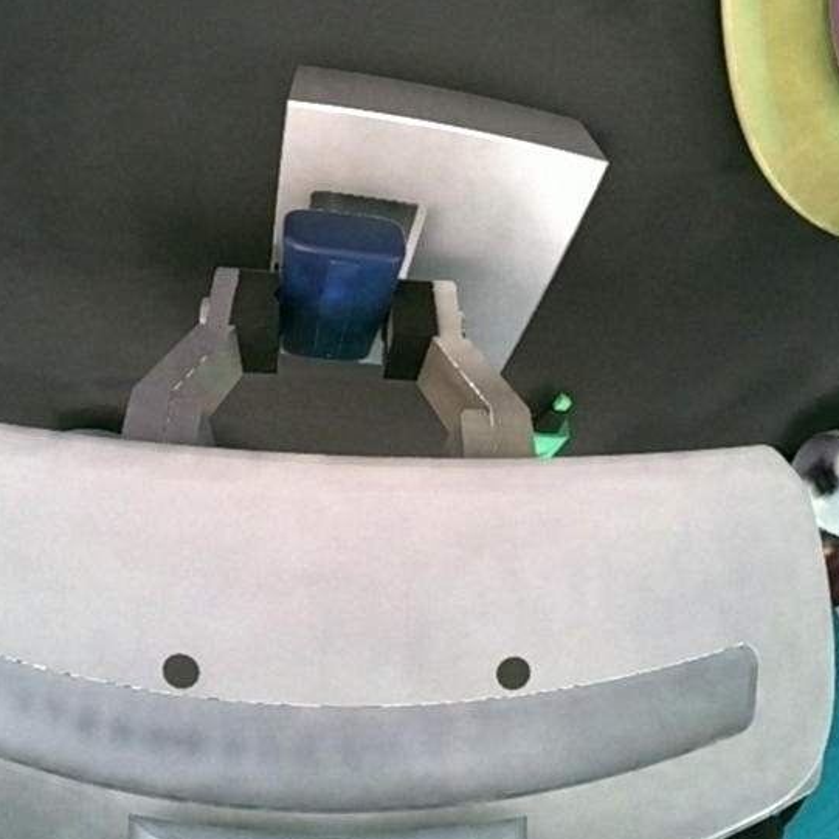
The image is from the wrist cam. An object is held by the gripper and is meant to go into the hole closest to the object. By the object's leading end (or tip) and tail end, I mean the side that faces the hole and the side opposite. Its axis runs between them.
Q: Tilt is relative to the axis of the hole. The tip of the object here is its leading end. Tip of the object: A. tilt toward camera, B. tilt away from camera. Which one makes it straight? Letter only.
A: B

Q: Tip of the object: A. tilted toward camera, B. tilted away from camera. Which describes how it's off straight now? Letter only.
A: A

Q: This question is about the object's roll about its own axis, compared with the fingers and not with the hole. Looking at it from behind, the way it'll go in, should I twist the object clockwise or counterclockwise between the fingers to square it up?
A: counterclockwise

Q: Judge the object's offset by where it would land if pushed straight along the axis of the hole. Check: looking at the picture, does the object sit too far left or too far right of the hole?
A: Too far left

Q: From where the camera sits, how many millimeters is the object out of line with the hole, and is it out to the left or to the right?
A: 5.2 mm, to the left

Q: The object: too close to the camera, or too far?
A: Too close
